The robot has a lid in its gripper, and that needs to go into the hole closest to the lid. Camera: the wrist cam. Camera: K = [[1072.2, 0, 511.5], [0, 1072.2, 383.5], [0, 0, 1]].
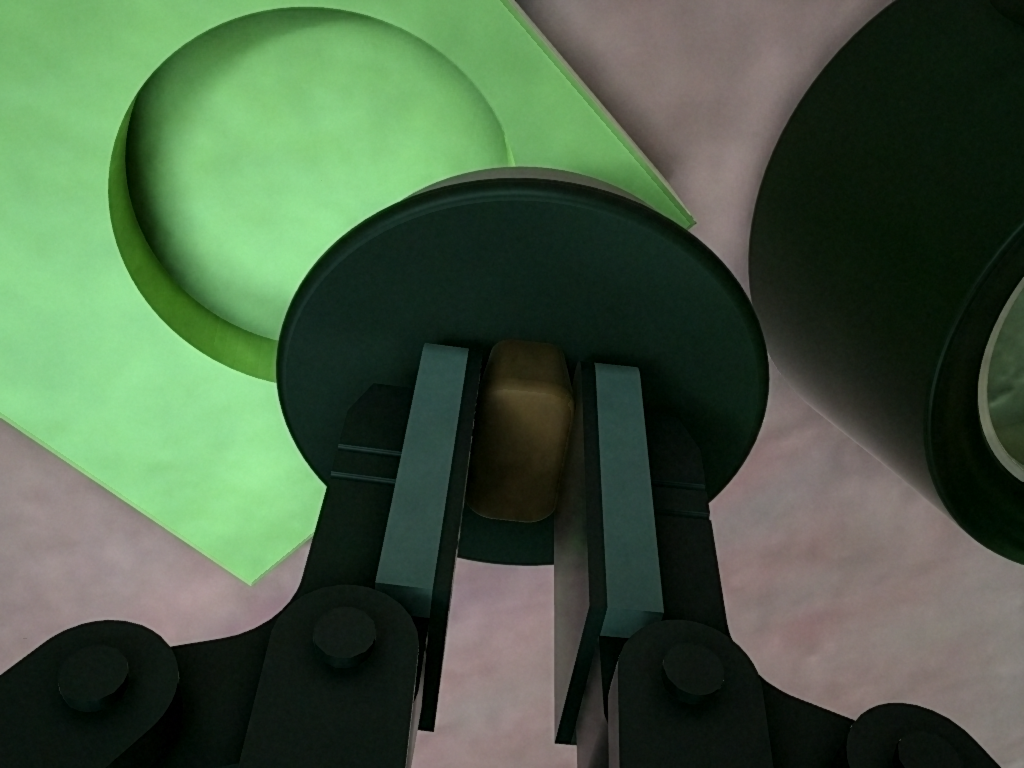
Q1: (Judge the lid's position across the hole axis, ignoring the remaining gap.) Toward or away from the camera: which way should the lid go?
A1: Toward the camera
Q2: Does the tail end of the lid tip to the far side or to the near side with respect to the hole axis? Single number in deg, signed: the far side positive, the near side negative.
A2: 7
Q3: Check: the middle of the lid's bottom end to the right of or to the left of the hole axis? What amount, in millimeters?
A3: Right, 27 mm
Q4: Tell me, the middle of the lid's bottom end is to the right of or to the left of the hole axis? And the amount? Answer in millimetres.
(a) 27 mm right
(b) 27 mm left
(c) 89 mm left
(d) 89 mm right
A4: a
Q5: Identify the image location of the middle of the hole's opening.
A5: x=320, y=215
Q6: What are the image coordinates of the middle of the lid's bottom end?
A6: x=523, y=337
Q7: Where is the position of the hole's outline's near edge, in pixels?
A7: x=285, y=7
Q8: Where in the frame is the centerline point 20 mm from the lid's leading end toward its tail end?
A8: x=518, y=439
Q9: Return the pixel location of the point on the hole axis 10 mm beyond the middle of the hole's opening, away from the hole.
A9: x=318, y=242
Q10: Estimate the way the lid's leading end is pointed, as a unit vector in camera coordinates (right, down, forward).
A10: [0.04, -0.63, 0.77]
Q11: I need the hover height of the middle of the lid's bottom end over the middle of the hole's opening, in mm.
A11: 33 mm
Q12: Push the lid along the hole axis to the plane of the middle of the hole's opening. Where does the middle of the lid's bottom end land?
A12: x=495, y=238
